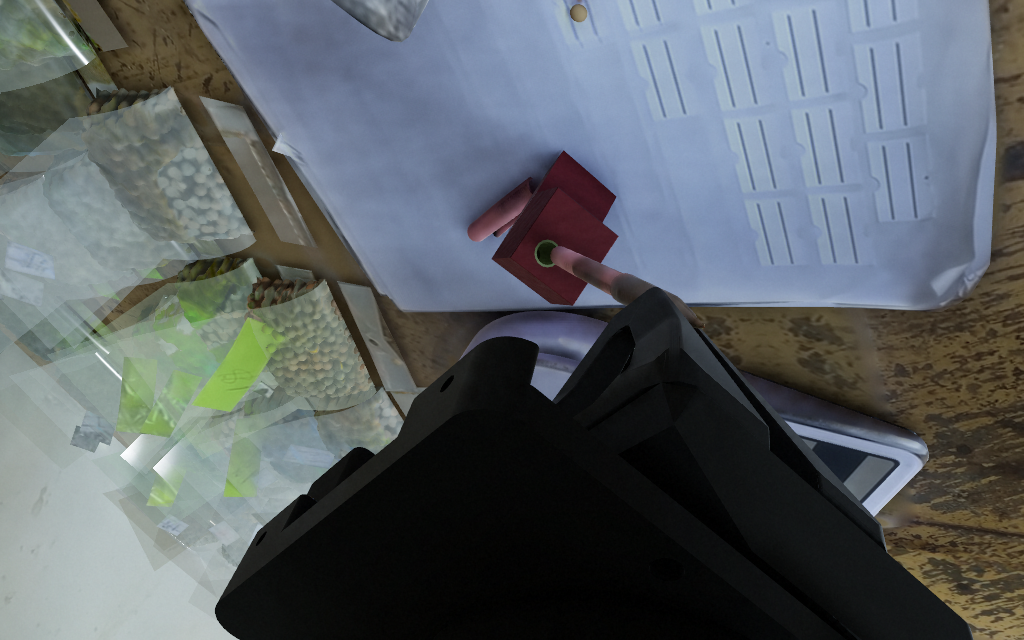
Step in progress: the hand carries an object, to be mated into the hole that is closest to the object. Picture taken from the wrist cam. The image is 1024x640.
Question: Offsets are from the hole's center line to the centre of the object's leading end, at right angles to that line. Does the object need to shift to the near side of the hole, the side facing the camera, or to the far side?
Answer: near
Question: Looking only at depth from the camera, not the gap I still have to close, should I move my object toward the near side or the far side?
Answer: Toward the near side.
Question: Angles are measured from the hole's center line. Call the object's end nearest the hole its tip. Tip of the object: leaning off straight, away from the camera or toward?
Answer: Away
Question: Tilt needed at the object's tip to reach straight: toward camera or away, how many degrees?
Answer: Toward, 7.9°
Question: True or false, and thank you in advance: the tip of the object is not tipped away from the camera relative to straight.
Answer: False
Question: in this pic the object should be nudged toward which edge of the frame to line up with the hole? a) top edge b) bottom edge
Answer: a
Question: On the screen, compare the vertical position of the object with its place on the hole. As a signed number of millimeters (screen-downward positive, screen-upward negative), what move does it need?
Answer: -0.9 mm
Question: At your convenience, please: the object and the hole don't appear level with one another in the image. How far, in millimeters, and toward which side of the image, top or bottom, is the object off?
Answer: Toward the bottom, 0.9 mm
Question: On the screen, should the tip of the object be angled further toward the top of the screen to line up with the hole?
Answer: No
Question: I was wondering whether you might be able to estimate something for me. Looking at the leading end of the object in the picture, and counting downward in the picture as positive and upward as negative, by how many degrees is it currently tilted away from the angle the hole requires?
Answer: -7.8°
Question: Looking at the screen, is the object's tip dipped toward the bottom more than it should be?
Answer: No
